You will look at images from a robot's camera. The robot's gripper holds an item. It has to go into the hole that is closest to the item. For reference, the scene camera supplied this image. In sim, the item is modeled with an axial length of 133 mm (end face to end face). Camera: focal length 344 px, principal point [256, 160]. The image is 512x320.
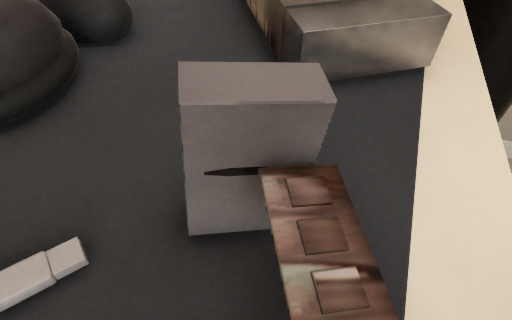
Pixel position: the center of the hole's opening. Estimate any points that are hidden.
[246, 171]

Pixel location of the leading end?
[297, 166]

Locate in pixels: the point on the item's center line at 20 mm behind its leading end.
[313, 216]

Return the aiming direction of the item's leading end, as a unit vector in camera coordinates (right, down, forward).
[-0.16, -0.76, 0.63]

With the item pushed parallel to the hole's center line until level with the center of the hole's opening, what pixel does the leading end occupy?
[296, 162]

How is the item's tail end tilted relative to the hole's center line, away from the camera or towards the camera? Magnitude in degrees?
1° away
